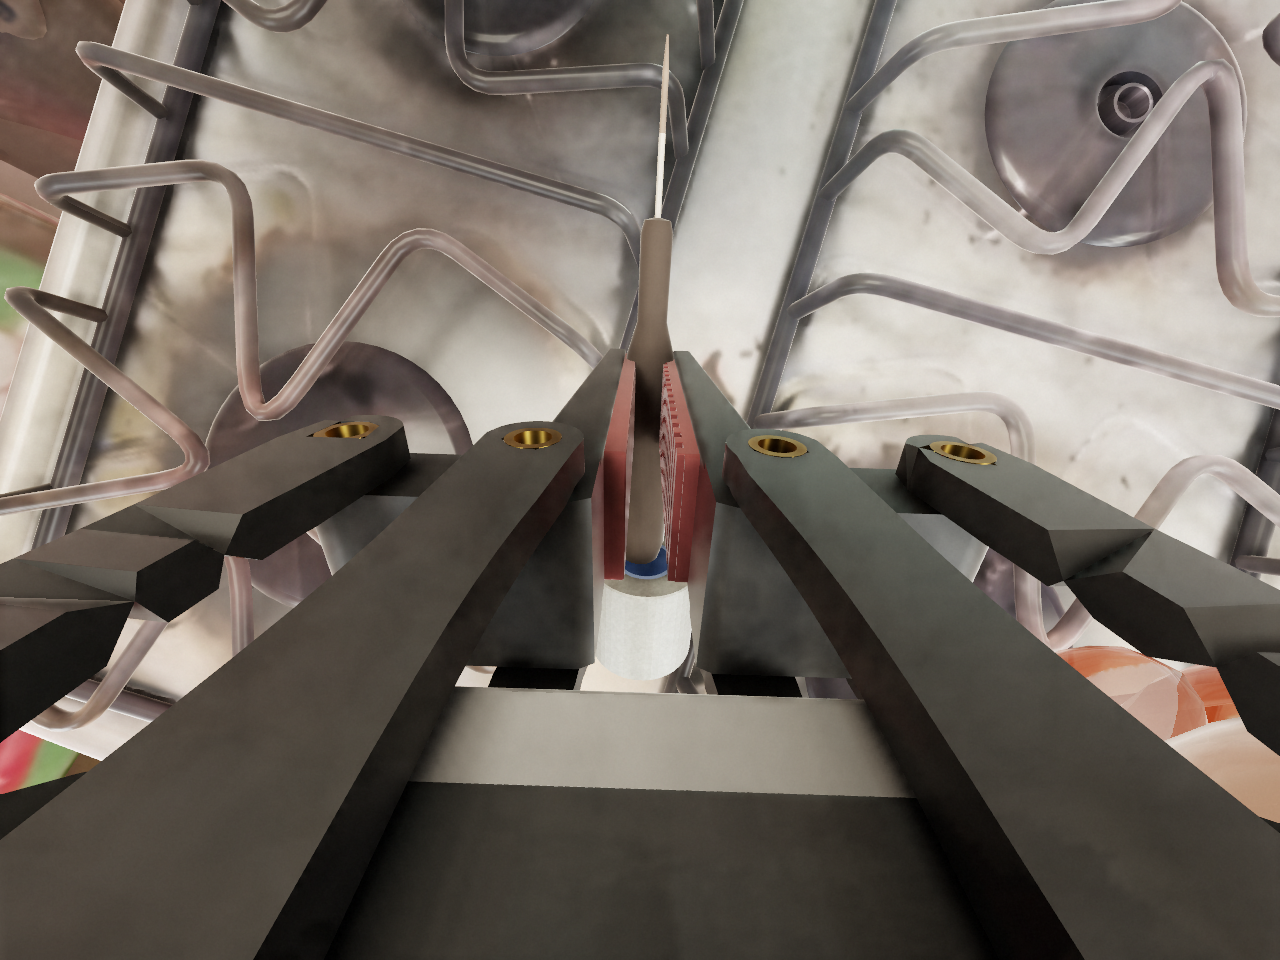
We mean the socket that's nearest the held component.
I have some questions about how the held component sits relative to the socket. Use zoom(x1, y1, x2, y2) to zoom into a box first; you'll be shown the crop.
zoom(530, 370, 730, 570)
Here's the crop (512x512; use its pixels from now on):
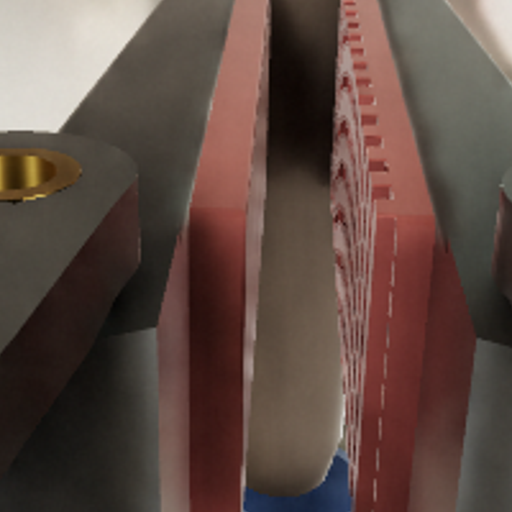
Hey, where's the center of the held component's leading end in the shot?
(280, 472)
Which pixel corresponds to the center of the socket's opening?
(295, 483)
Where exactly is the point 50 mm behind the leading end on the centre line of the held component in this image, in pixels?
(300, 101)
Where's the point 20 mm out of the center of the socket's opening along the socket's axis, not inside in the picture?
(303, 349)
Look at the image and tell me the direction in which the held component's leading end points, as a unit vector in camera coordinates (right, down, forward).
[-0.04, 0.87, 0.49]
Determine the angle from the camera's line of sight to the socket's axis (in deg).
52°
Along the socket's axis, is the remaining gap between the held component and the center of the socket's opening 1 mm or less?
Yes
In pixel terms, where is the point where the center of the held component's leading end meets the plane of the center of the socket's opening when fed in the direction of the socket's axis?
(280, 474)
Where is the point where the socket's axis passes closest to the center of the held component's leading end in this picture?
(295, 481)
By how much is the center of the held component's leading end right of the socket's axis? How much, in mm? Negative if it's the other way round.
-2.0
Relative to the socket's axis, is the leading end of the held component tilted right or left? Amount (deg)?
0°
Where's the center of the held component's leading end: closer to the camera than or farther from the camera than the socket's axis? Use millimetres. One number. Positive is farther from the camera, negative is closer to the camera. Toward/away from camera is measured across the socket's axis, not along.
1.7
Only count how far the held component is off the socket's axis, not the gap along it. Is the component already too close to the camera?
No
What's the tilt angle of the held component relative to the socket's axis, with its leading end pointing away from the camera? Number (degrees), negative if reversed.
1
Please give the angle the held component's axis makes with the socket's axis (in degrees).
1°
